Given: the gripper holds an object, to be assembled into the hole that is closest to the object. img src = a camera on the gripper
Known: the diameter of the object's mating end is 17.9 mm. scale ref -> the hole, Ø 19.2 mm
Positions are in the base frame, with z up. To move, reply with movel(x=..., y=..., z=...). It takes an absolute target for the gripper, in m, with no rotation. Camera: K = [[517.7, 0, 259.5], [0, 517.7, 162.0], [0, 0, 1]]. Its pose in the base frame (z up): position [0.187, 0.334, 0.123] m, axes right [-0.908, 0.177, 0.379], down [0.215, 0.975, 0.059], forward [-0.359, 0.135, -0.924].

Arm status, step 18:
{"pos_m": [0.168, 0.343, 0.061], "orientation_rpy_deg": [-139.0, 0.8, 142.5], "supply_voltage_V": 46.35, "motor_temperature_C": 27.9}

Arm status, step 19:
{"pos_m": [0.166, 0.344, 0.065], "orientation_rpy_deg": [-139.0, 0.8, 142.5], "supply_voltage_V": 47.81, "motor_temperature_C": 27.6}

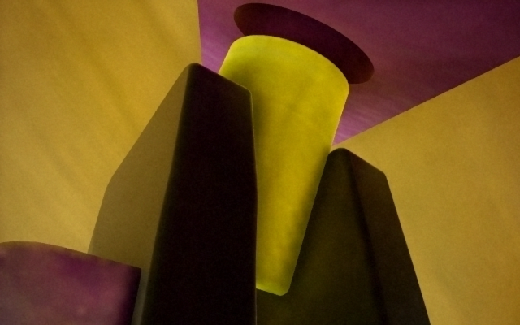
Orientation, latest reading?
[-139.0, 0.8, 142.5]
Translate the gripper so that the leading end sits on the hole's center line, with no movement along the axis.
movel(x=0.166, y=0.344, z=0.065)
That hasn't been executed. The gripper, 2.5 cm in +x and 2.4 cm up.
movel(x=0.191, y=0.344, z=0.089)
